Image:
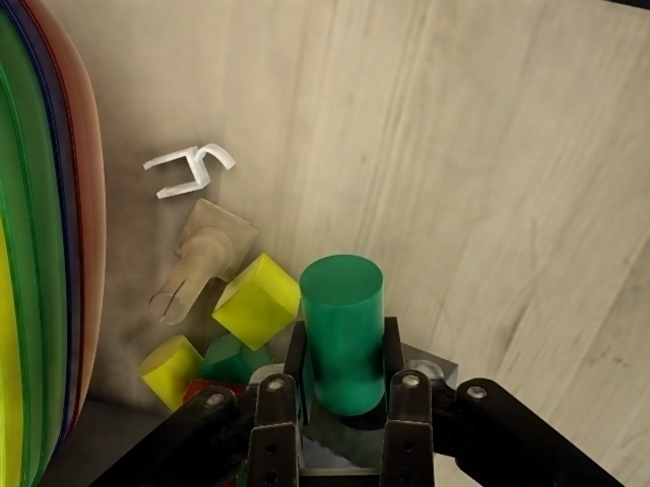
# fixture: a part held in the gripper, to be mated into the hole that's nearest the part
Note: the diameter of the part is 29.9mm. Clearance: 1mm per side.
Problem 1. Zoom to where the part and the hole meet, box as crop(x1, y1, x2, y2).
crop(220, 180, 490, 450)
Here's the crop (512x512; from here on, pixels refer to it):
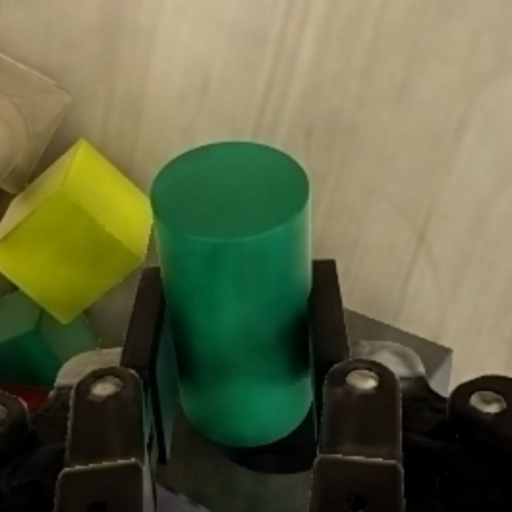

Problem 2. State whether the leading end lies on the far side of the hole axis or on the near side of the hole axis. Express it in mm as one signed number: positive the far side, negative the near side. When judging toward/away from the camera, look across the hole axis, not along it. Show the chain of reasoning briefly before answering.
Leading end at (246, 389), hole at (275, 418)
Gap along the axis ≈ 4.4 mm
Pushed straight in, it lands at (246, 404)
Its miss has a component of 12.4 px to the far side
Scale that way ≈ 3.19 px/mm
Offset = 12.4 / 3.19 = 3.9 mm
=> 3.9

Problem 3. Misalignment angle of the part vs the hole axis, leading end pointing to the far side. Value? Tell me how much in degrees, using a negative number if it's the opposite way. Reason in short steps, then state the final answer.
If it were straight, the part would be seen about 48° from end-on
It's seen about 38° from end-on
Its back end leans 48 - 38 = 10° to the near side, so its leading end points to the far side
=> 10

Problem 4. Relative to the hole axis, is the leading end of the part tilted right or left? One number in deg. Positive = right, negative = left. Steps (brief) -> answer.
Leading end at (246, 389)
50 mm back along its center line: (232, 223)
If it were straight, that would be at (245, 196)
The difference has a component of 11.5 px left
At about 5.08 px/mm, that's 11.5 / 5.08 = 2.3 mm
Its back end leans asin(2.3 / 50) = 3° that way, so its leading end points right
=> 3
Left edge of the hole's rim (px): (204, 415)
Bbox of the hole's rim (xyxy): [204, 370, 348, 474]
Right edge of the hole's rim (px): (347, 420)
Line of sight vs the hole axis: 47°
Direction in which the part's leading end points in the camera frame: [0.09, 0.83, 0.56]
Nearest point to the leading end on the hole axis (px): (275, 402)
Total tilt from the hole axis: 11°
